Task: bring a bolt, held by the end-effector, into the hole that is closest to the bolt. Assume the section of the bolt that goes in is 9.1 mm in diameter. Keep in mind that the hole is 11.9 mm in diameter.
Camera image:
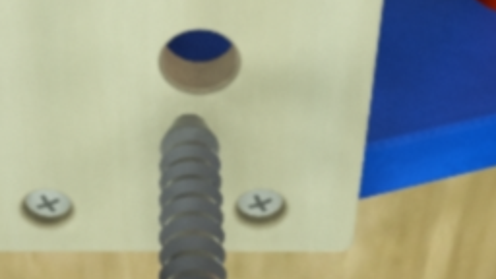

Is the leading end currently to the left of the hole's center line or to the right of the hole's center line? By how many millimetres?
left, 1.7 mm

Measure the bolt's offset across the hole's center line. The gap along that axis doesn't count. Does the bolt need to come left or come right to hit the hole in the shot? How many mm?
Right, 1.7 mm

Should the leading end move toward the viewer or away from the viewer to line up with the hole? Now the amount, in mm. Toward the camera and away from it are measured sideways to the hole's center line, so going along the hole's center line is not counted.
toward, 4.6 mm

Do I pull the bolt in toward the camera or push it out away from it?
Pull it in toward the camera, 4.6 mm.

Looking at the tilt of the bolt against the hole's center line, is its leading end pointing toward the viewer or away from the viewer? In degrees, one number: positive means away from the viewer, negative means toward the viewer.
-4

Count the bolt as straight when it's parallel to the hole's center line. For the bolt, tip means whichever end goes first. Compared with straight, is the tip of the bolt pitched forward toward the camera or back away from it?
The tip is pitched forward toward the camera.
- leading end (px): [189, 126]
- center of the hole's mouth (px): [199, 63]
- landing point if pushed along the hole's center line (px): [189, 85]
